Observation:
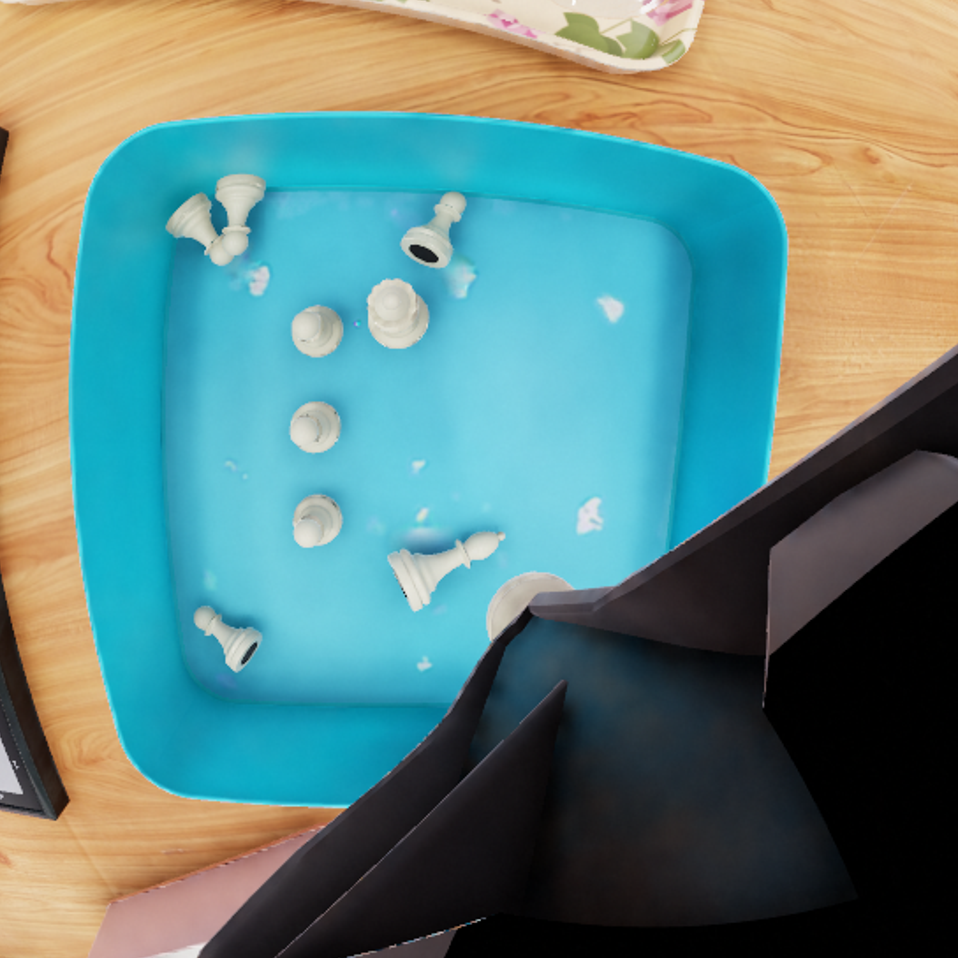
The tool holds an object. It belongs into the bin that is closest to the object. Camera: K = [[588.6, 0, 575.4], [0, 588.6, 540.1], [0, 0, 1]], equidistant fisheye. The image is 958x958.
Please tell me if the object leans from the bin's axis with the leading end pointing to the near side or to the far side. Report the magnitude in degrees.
Far side, 5°

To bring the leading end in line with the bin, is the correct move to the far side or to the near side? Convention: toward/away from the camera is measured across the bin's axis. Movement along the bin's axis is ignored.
Near side

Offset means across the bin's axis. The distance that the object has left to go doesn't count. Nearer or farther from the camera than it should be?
farther

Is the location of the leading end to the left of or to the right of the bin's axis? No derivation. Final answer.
Right
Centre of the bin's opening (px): (416, 492)
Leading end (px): (534, 618)

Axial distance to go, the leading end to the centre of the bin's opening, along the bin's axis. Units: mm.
Hard to tell from nearly end-on: probably 16 to 30 mm. A look from the side would help.
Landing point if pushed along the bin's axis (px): (516, 581)
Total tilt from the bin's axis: 6°
